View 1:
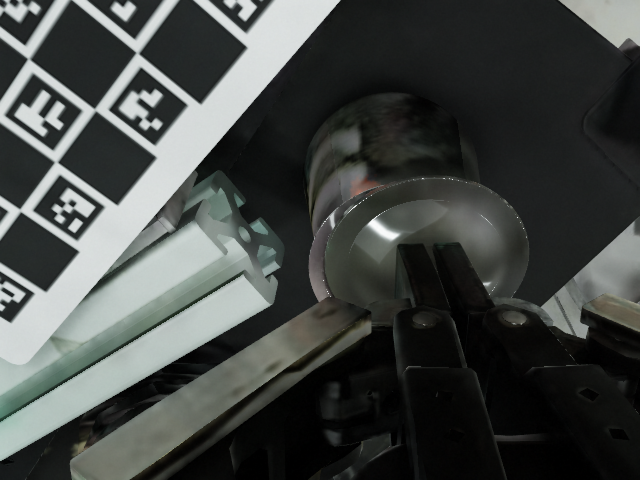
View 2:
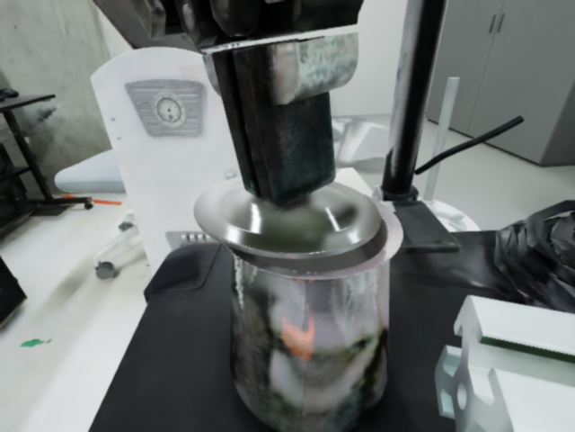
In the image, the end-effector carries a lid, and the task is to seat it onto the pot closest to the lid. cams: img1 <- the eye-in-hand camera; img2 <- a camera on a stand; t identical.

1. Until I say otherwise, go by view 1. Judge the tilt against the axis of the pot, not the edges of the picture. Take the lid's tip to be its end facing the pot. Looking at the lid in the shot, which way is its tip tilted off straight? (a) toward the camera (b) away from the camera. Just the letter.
a

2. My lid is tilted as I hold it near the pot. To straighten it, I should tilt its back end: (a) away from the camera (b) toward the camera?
b

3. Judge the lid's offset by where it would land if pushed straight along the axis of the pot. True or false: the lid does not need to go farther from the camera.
False

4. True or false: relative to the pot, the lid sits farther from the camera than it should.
False

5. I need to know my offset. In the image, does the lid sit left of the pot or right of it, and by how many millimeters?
Right of it, 5.9 mm

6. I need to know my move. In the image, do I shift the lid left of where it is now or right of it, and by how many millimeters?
Left of it, 5.9 mm
